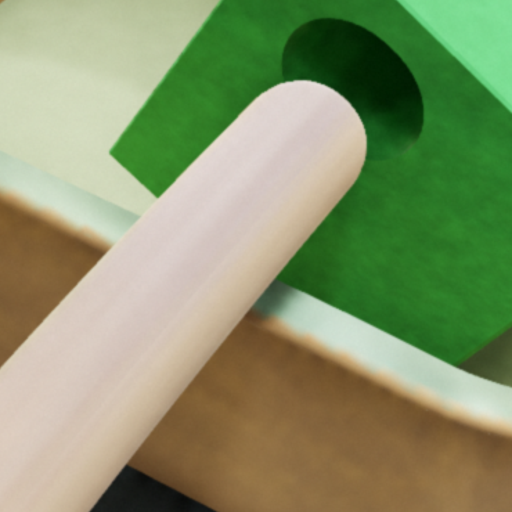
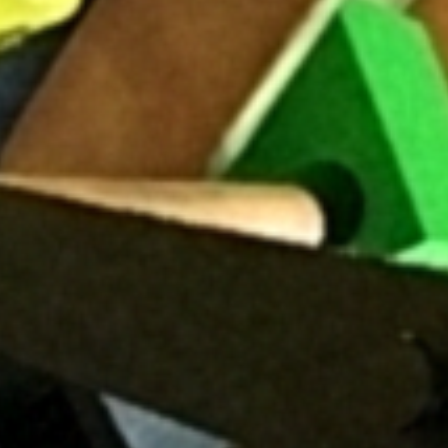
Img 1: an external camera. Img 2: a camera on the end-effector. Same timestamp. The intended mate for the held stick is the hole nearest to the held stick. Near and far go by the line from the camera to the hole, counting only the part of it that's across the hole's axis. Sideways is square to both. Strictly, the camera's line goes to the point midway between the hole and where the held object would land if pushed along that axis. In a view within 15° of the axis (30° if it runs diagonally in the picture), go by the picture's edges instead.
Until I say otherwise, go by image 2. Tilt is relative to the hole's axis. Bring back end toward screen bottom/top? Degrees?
Toward screen top, 5°
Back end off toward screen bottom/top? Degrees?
Toward screen bottom, 5°
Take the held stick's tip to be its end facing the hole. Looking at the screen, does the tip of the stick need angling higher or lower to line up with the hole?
Lower
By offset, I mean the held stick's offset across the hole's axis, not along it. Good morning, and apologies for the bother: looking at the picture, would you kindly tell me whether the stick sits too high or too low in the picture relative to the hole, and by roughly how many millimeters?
Too low, by 3.8 mm
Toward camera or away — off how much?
2.3 mm toward the camera.
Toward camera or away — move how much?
2.3 mm away from the camera.
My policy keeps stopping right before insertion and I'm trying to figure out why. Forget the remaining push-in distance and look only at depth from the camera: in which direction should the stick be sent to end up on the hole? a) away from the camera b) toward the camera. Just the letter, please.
a
